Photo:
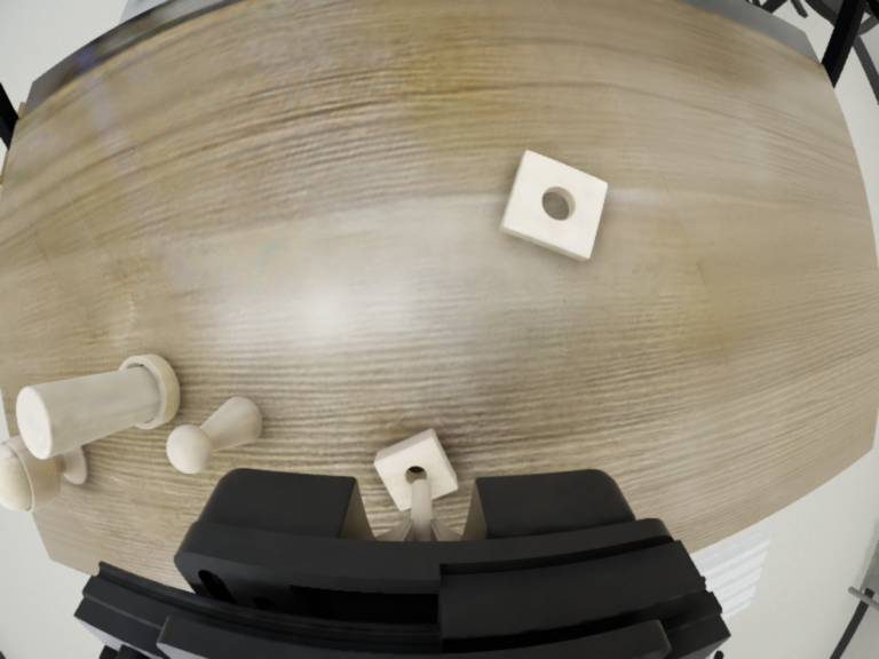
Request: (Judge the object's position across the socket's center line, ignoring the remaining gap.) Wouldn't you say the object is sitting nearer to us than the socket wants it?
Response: No

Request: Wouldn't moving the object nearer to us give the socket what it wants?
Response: Yes

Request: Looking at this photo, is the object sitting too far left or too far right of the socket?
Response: It's sitting too far right.

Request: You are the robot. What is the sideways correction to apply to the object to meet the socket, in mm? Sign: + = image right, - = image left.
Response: -2.6 mm

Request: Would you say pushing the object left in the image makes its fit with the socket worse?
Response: No

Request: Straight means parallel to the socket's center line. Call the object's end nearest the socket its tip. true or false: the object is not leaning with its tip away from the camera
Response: true

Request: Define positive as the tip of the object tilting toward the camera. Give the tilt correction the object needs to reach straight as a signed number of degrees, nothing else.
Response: -21
